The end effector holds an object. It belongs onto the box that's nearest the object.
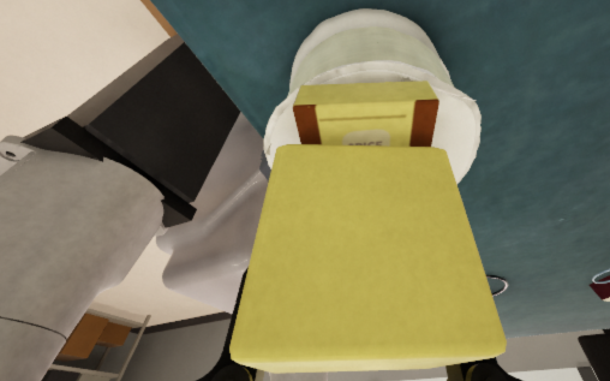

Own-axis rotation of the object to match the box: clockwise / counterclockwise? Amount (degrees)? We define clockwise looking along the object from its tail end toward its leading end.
counterclockwise, 7 degrees

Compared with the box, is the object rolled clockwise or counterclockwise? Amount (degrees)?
clockwise, 7 degrees

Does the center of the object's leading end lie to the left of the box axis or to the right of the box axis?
left

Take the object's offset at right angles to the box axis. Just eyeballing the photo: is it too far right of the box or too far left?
It's too far left.

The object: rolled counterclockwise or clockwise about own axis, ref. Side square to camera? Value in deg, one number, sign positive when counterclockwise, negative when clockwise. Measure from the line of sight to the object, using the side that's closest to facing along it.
-6

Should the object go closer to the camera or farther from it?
Farther

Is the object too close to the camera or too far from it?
Too close

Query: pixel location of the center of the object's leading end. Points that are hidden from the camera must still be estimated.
[355, 190]

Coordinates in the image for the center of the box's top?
[368, 195]

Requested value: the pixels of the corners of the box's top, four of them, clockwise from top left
[290, 106], [445, 100], [413, 246], [325, 248]

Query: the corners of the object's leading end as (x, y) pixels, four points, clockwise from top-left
[278, 140], [443, 145], [406, 222], [294, 221]

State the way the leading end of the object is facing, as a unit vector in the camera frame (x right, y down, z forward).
[-0.02, -0.75, 0.66]
